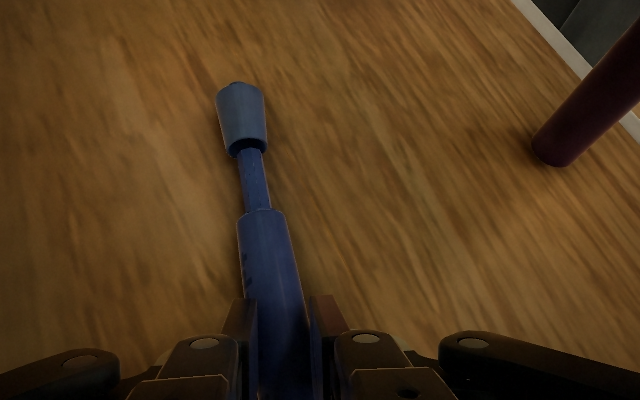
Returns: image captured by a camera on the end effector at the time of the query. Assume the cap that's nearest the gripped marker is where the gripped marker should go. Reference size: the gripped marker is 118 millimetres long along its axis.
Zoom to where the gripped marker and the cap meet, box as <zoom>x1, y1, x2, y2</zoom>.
<zoom>170, 110, 310, 250</zoom>
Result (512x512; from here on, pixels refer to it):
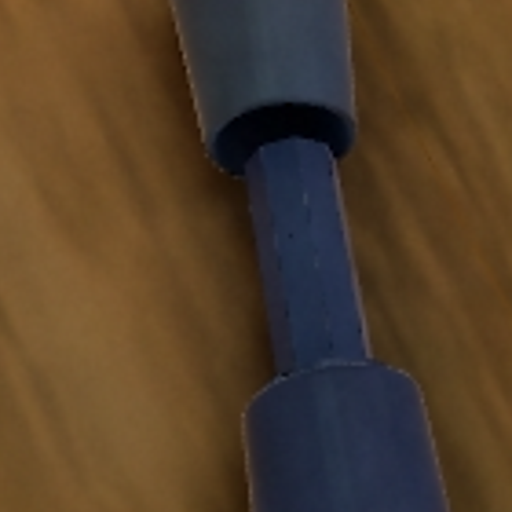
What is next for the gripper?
It's lined up and straight, so guide it straight in.
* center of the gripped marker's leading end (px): (290, 163)
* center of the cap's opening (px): (282, 142)
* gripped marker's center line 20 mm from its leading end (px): (321, 341)
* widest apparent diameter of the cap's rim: 136 px
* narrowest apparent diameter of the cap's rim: 75 px
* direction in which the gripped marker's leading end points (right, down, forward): [-0.21, -0.87, 0.44]
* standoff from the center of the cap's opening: 0.001 m
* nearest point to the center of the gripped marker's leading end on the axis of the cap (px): (284, 155)
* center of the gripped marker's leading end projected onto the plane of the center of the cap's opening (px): (288, 151)
